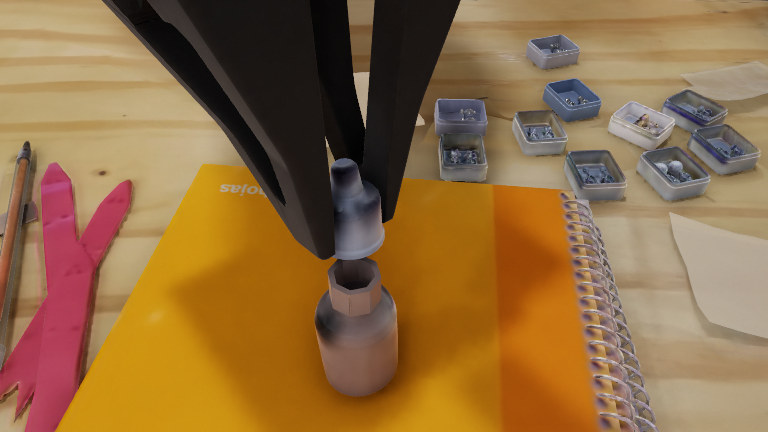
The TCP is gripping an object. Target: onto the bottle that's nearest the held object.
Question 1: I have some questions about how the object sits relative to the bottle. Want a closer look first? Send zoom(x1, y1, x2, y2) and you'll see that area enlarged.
zoom(220, 80, 440, 300)
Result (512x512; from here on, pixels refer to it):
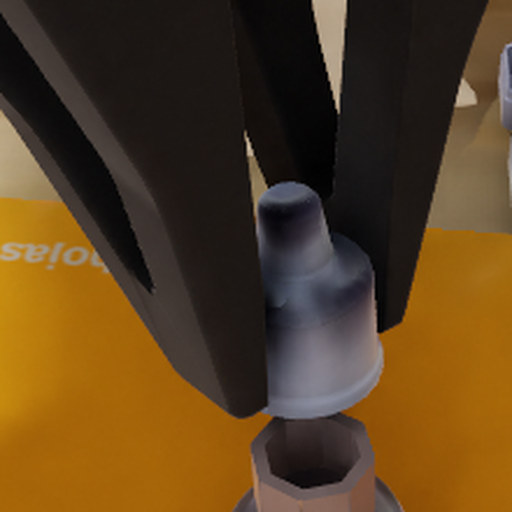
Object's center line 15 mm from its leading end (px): [292, 253]
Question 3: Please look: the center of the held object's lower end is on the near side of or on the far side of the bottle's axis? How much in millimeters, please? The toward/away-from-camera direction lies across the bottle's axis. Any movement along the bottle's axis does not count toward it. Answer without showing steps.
10 mm to the far side
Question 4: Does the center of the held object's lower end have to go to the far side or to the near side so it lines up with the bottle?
Near side
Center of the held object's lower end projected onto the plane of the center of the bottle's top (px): [304, 377]
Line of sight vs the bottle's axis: 40.7°
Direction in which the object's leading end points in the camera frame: [0.04, 0.77, 0.64]
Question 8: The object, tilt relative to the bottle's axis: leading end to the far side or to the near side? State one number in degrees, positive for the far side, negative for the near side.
-4.0
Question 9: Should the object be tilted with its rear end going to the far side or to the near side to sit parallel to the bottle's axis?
Near side
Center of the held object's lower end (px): [303, 366]
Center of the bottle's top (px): [312, 451]
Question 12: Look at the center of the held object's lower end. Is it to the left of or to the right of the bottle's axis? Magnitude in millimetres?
1 mm left
